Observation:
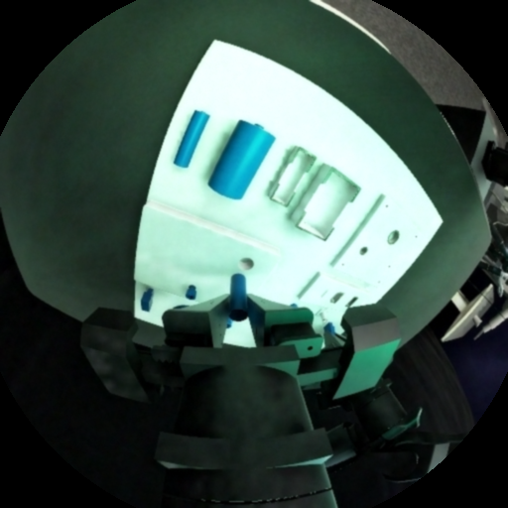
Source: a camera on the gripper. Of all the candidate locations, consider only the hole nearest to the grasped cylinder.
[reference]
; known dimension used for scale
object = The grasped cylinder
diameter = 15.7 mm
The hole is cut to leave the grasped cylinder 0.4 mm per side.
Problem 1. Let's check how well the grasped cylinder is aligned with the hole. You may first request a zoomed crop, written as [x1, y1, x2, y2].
[190, 240, 290, 340]
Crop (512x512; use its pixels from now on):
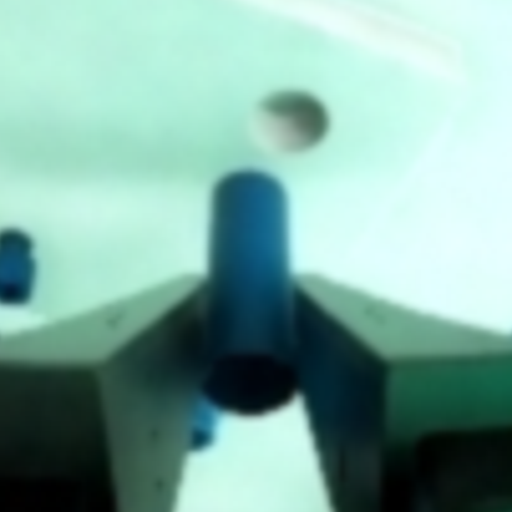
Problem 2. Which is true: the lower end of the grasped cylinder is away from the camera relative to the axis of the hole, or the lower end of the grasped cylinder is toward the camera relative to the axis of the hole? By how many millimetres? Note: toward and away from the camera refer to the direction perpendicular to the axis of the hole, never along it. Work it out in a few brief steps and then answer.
Leading end at (249, 199), hole at (288, 123)
Gap along the axis ≈ 17.1 mm
Pushed straight in, it lands at (248, 145)
Its miss has a component of 20.8 px away from the camera
Scale that way ≈ 3.71 px/mm
Offset = 20.8 / 3.71 = 5.6 mm
So: 5.6 mm away
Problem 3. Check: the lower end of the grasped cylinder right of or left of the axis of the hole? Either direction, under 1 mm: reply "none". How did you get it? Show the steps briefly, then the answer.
Leading end at (249, 199), hole at (288, 123)
Gap along the axis ≈ 17.1 mm
Pushed straight in, it lands at (248, 145)
Its miss has a component of 40.1 px left
Scale that way ≈ 4.75 px/mm
Offset = 40.1 / 4.75 = 8.4 mm
So: left
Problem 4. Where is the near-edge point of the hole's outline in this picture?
(287, 90)
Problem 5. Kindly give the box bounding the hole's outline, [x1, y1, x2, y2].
[248, 90, 328, 154]
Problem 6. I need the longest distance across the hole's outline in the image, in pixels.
80
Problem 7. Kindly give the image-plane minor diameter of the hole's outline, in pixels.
63
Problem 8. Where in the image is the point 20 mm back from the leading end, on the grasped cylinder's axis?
(249, 267)
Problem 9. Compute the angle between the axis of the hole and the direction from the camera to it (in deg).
38
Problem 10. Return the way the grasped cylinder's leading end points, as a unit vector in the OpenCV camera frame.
[-0.06, -0.51, 0.85]
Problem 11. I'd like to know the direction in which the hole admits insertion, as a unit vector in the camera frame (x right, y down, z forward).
[-0.07, -0.57, 0.82]
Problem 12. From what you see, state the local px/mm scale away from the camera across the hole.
3.8
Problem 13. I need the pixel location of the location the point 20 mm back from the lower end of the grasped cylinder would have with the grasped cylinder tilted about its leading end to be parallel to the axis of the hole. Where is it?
(250, 273)
